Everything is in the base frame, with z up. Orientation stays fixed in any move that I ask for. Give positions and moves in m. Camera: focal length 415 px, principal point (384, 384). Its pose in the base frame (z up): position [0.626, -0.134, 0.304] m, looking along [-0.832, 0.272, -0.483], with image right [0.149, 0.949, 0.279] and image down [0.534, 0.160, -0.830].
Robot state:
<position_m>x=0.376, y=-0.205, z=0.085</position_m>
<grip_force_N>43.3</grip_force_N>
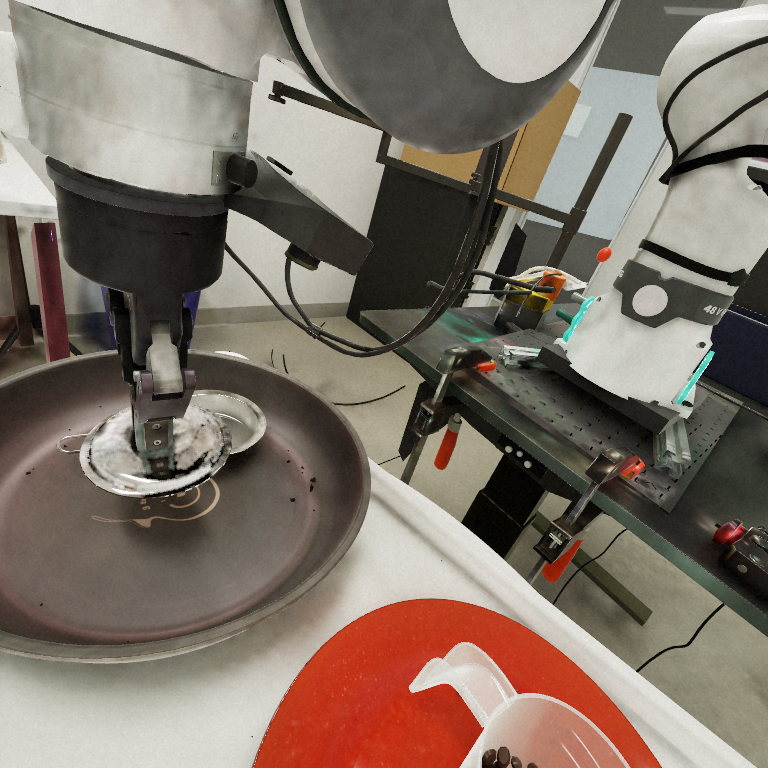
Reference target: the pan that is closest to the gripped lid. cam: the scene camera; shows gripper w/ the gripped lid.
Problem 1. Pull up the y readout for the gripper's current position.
-0.205
